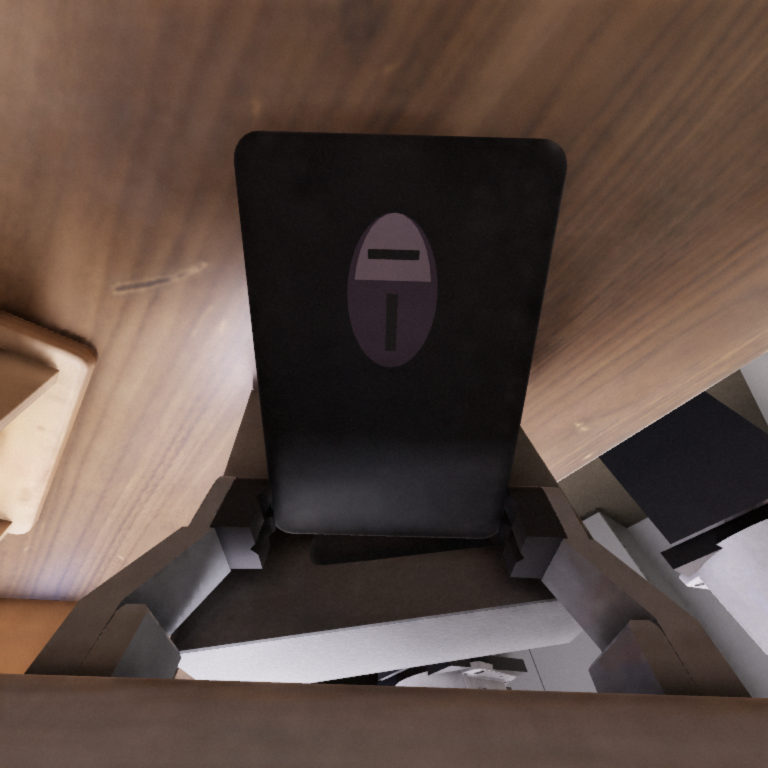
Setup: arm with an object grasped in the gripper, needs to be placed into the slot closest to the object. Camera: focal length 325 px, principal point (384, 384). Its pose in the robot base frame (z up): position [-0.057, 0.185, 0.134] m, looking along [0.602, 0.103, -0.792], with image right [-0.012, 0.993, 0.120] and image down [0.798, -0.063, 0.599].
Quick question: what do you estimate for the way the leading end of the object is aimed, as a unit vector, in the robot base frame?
[0.95, -0.05, 0.29]
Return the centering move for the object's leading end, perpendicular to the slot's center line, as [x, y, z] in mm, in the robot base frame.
[0.0, 12.6, -0.4]
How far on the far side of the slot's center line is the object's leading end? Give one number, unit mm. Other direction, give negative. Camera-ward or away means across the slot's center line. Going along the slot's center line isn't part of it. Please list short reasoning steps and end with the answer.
Leading end at (387, 533), slot at (426, 537)
Gap along the axis ≈ 5.8 mm
Pushed straight in, it lands at (386, 543)
Its miss has a component of 12.0 px to the near side
Scale that way ≈ 3.13 px/mm
Offset = 12.0 / 3.13 = 3.8 mm
Answer: -3.8
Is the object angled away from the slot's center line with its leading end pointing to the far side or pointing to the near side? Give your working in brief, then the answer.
If it were straight, the object would be seen about 28° from end-on
It's seen about 46° from end-on
Its tail end leans 46 - 28 = 18° to the far side, so its leading end points to the near side
Answer: near side
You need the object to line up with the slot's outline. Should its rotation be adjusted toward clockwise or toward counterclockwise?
It should be adjusted toward counterclockwise.
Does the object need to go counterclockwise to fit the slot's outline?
Yes
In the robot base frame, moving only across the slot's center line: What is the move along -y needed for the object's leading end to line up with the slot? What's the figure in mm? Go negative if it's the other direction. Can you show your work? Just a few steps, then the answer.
Move right ≈ 12.0 mm, along [0.00, 0.96, 0.27]
Move to the far side ≈ 3.9 mm, along [0.00, 0.27, -0.96]
y: 12.0 × 0.96 + 3.9 × 0.27 = 12.6 mm
Answer: -12.6
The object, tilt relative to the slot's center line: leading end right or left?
right
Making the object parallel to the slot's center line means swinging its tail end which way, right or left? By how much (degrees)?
right, 2°
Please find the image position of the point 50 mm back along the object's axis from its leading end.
(392, 374)
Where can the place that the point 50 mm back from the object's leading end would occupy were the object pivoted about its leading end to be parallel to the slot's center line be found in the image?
(391, 407)
